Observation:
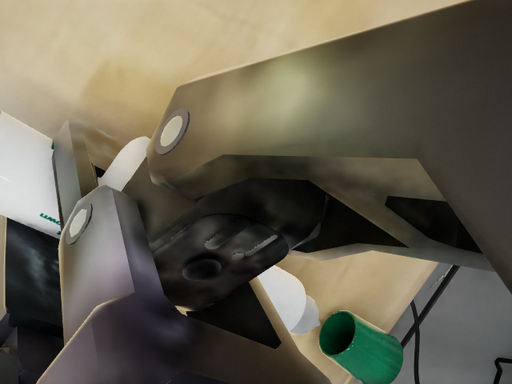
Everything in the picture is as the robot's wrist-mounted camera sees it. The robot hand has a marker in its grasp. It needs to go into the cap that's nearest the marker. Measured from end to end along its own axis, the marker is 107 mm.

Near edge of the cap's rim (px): (351, 342)
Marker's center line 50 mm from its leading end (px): (188, 258)

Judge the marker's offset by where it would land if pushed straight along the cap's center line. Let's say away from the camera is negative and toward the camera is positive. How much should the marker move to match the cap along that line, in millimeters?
+0.7 mm

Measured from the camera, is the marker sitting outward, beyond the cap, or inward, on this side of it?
Outward

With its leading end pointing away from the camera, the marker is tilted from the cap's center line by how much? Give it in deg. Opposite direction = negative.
5

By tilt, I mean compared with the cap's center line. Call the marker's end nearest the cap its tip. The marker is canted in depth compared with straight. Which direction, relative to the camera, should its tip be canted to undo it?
Toward the camera
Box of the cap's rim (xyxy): [319, 312, 355, 355]
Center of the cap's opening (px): (337, 333)
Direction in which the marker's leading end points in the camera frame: [0.71, 0.47, 0.53]
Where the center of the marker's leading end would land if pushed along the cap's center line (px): (334, 334)

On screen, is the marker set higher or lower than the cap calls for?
lower

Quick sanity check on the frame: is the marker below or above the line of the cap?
Below
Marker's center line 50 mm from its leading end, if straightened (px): (190, 240)
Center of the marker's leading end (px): (319, 324)

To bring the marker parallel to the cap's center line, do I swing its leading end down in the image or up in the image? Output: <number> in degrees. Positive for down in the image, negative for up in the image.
4

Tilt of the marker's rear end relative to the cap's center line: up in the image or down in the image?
Down
